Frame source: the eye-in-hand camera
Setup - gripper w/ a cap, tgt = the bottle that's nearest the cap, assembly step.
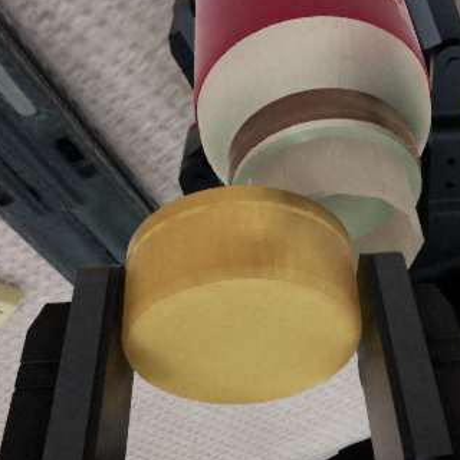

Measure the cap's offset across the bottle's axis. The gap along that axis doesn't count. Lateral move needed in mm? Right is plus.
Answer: 17.4 mm

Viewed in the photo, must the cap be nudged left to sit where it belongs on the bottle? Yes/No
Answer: No

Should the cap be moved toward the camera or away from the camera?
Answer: away from the camera

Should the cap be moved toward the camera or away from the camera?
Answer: away from the camera
